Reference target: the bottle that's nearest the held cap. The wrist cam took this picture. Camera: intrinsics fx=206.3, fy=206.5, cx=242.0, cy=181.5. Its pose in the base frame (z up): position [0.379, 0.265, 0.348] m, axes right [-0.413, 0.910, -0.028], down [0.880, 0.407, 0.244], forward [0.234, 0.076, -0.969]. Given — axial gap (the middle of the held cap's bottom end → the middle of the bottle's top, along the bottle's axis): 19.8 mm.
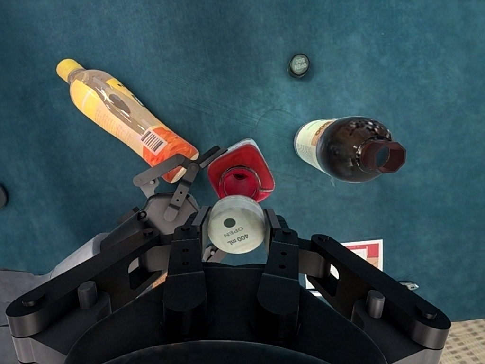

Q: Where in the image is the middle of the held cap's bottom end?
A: [237, 217]
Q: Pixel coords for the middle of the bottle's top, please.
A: [239, 191]
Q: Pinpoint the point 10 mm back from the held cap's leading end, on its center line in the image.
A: [236, 225]
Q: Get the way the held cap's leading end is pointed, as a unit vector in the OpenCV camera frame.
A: [0.01, -0.44, 0.90]
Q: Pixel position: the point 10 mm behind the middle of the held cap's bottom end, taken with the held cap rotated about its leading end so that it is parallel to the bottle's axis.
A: [236, 223]
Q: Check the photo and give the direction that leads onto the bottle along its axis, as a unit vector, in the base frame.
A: [0.00, 0.00, -1.00]
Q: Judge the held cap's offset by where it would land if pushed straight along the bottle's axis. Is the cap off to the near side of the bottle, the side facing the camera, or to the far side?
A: far
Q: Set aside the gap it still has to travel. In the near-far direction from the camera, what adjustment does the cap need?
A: Move it nearer the camera.
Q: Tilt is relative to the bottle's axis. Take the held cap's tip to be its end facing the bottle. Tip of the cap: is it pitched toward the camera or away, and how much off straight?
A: Toward, 12°
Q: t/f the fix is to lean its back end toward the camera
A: true
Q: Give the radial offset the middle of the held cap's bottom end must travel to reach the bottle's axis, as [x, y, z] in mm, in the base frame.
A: [-13.5, -5.4, 0.0]
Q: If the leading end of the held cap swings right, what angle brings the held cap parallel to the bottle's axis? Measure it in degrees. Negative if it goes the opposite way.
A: 3
